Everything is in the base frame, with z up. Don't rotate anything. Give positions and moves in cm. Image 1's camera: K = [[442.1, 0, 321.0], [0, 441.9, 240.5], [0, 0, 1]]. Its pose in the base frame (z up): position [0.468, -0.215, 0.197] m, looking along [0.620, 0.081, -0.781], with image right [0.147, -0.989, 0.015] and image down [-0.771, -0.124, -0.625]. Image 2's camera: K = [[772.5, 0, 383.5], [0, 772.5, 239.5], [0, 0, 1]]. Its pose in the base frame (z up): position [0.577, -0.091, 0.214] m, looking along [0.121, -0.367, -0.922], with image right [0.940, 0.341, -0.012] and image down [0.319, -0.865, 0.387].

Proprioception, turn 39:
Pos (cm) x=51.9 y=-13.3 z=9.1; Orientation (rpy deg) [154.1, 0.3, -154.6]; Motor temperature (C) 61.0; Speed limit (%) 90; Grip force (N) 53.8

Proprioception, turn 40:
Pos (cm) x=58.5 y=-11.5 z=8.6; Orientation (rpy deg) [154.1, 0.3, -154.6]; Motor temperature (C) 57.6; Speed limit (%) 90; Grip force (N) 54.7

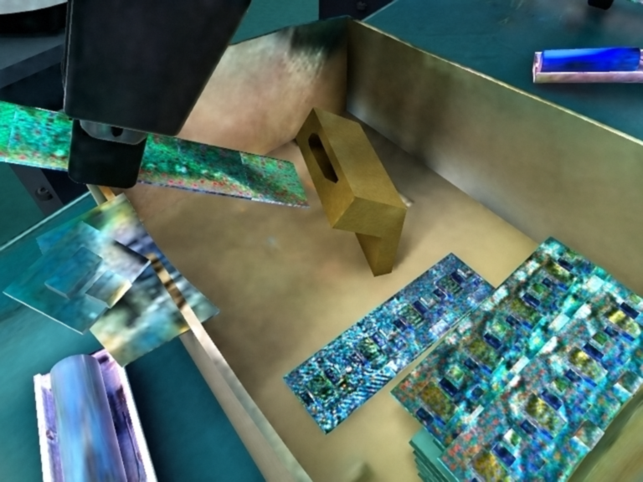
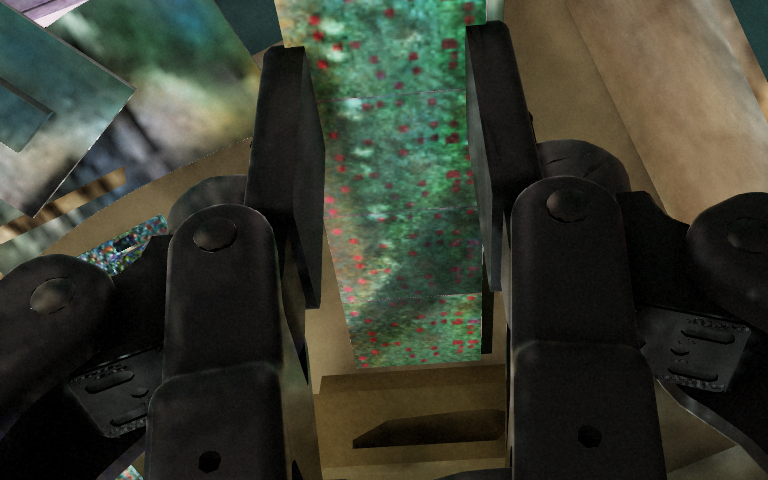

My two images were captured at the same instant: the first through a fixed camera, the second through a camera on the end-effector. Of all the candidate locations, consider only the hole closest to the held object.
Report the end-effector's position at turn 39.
x=51.9 y=-13.3 z=9.1
